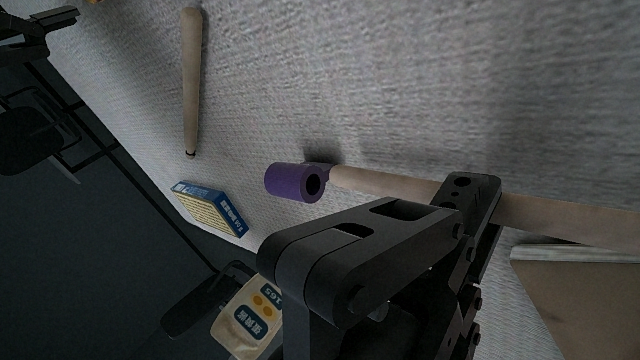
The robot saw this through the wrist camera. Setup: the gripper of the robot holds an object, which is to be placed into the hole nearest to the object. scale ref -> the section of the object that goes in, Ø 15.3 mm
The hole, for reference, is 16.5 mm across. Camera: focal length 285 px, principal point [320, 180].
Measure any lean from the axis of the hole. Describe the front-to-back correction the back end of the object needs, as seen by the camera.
Leaning away from the camera
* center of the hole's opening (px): [313, 184]
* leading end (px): [333, 174]
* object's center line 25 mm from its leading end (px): [362, 179]
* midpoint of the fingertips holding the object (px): [473, 206]
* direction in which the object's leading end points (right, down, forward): [-0.69, -0.15, 0.71]
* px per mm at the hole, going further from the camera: 0.9
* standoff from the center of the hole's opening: 19.9 mm
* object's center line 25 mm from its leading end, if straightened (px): [364, 177]
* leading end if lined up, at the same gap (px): [334, 187]
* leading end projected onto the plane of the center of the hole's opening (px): [312, 171]
